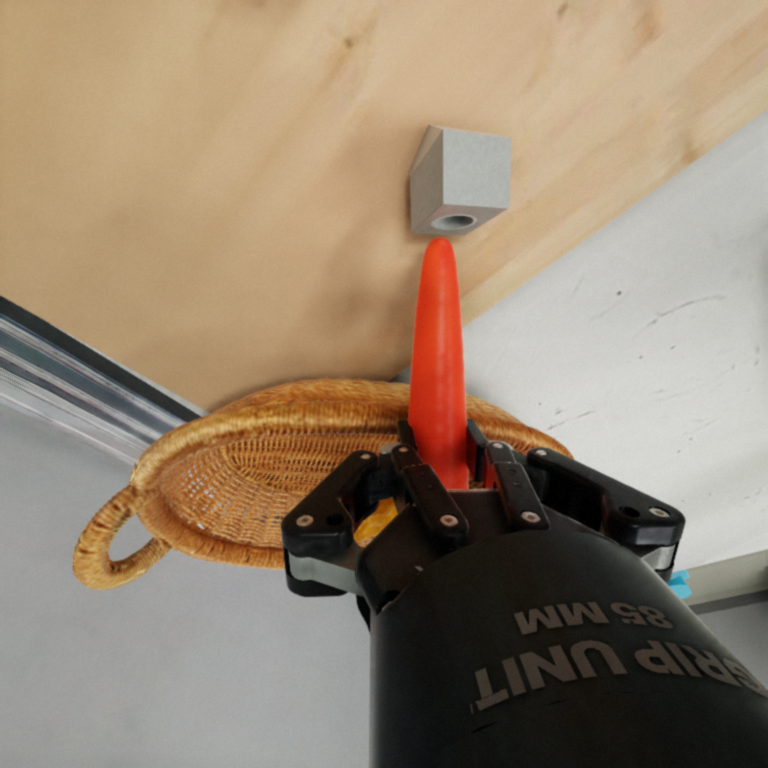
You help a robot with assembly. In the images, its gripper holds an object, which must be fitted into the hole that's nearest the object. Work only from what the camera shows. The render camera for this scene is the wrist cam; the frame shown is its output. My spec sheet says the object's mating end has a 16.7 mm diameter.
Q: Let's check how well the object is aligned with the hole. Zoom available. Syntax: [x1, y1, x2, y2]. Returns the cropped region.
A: [370, 190, 530, 350]
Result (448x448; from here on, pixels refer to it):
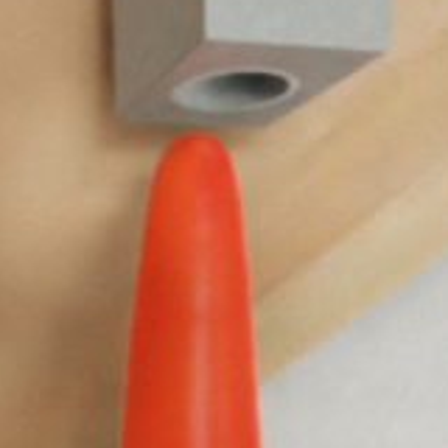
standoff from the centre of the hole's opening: 5.8 mm

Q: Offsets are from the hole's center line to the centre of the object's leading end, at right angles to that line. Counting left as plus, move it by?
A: -7.3 mm
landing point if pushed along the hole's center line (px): (193, 99)
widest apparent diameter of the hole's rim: 109 px
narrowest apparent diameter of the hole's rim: 34 px

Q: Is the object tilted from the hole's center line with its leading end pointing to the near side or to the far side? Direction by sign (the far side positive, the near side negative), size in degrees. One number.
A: -7

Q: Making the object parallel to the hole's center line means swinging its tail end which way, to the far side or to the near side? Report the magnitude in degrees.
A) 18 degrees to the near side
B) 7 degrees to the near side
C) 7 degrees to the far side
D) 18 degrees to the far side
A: B
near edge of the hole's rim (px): (235, 72)

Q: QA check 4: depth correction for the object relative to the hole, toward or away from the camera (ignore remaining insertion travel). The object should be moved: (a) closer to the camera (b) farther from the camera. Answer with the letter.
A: a

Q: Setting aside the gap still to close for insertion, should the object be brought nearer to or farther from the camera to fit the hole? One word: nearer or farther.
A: nearer
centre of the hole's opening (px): (234, 91)
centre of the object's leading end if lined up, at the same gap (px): (234, 125)
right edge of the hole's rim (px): (289, 86)
